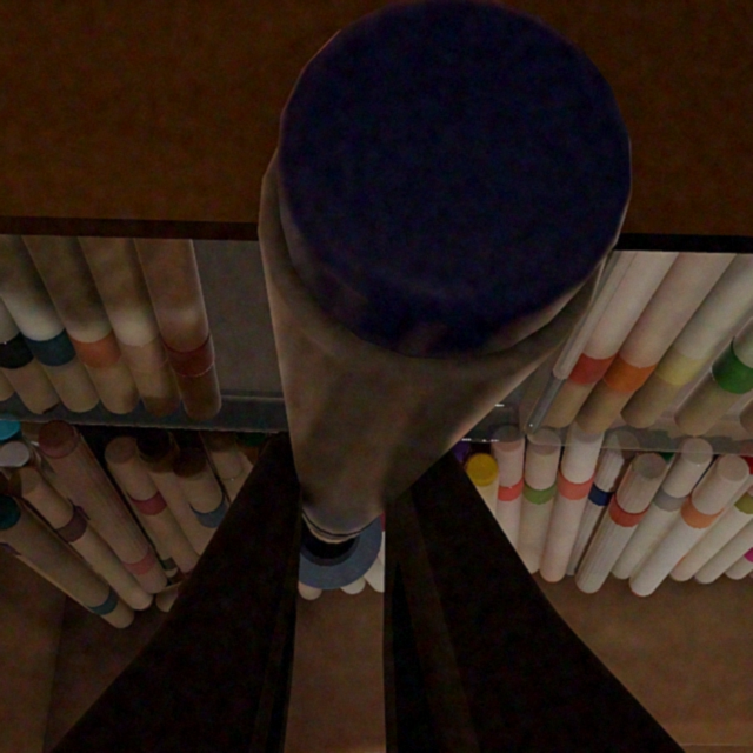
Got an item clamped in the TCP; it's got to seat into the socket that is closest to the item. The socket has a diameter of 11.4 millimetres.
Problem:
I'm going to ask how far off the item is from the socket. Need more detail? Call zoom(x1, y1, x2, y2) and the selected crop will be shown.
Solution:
zoom(230, 410, 430, 610)
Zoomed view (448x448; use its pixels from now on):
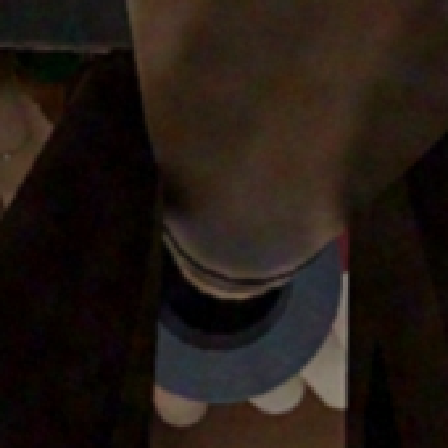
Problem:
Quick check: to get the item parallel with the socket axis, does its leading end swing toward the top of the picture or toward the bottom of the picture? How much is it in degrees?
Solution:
4.6° up
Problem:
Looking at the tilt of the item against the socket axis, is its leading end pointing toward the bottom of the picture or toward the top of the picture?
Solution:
Down
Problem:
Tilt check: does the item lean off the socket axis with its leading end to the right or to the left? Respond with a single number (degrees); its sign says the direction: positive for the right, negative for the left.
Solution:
-1.4
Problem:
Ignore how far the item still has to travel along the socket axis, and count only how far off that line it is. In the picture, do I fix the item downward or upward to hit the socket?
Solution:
Fix it downward in the picture.
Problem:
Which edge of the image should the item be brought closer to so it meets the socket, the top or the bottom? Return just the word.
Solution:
bottom
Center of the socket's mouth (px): (219, 276)
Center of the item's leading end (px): (234, 234)
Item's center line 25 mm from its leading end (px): (244, 205)
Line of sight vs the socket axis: 1.8°
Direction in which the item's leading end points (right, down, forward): [-0.07, 0.23, 0.97]
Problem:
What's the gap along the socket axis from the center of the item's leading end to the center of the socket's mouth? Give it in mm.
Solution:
Hard to tell from nearly end-on: about 0 to 8 mm. A look from the side would settle it.
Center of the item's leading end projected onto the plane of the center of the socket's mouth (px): (234, 234)
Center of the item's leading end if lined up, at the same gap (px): (219, 278)
